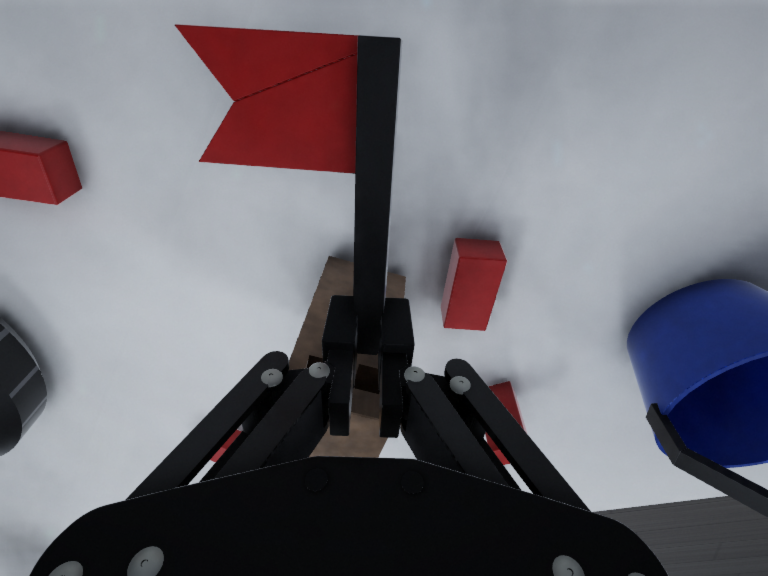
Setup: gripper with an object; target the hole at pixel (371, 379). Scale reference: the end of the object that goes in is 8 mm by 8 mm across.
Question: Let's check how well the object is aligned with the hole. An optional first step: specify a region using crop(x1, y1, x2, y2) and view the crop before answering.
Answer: crop(250, 250, 480, 480)
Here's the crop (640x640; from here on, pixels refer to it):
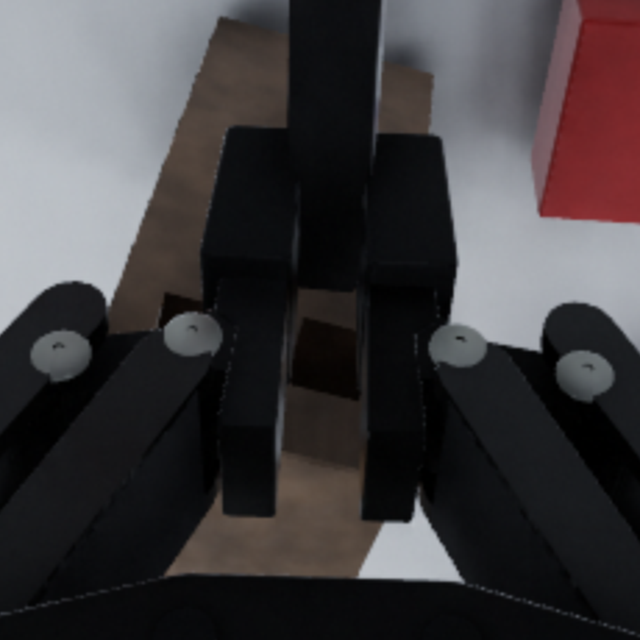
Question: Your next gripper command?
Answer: Tilt the object's rear end 13° right and 4° to the near side, pivoting on its leading end. Move the object 4.3 mm right and 6.7 mm to the far side. Then guide it straight in.
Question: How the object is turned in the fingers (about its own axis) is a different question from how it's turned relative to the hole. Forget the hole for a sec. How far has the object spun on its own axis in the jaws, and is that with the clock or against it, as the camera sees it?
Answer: 5 degrees with the clock
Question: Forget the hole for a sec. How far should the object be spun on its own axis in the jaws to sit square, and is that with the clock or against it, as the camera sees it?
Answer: 5 degrees against the clock
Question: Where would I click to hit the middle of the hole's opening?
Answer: x=338, y=359
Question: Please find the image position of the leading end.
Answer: x=327, y=274
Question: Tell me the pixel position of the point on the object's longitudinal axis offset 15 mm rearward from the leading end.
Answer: x=333, y=152
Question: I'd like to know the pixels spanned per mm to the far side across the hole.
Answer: 6.5
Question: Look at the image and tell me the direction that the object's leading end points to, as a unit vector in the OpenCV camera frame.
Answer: [-0.05, 0.86, 0.51]
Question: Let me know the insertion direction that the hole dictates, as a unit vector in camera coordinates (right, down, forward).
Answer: [-0.26, 0.76, 0.59]
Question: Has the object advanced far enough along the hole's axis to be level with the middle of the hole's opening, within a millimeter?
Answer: No
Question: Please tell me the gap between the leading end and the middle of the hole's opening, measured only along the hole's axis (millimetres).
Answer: 19.4
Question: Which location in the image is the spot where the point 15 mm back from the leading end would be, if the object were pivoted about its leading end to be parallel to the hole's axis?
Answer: x=364, y=168
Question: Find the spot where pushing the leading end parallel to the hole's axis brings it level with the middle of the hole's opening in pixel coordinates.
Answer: x=287, y=389
